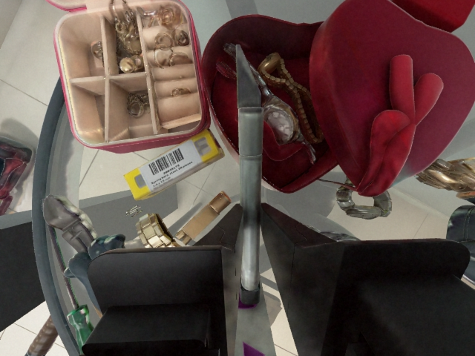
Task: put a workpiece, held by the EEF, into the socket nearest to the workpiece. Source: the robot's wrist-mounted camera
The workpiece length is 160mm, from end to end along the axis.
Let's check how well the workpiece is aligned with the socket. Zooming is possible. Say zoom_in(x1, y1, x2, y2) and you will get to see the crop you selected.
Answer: zoom_in(180, 230, 280, 330)
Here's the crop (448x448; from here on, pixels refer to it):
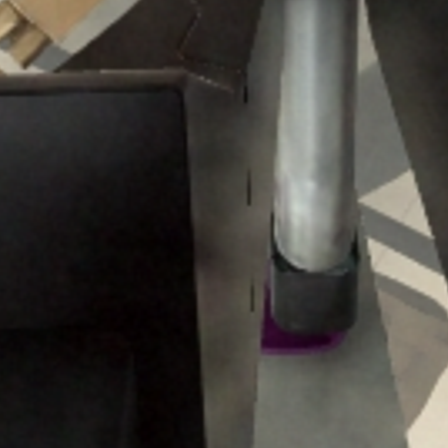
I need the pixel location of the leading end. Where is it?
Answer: (313, 297)
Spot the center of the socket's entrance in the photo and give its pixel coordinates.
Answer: (292, 302)
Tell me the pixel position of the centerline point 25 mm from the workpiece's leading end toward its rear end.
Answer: (314, 185)
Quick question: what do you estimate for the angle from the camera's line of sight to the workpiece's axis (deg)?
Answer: 35.9
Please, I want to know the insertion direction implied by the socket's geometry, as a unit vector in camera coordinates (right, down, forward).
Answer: [0.04, 0.94, 0.34]
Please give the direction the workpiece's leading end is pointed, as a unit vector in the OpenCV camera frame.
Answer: [0.02, 0.94, 0.33]
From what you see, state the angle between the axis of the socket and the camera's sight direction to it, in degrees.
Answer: 35.0
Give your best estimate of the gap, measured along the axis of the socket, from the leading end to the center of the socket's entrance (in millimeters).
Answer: 2
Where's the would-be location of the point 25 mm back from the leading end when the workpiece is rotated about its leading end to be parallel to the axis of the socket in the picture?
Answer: (310, 187)
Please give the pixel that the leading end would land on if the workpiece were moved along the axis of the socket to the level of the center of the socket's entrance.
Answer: (313, 304)
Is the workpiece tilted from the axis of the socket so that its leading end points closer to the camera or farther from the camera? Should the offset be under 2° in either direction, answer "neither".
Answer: neither
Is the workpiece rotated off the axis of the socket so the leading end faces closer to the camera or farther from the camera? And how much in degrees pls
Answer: 0.7° closer
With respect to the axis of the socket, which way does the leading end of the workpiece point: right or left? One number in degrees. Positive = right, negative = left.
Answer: -1.3
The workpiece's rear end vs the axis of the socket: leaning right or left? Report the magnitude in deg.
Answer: 1.3° right
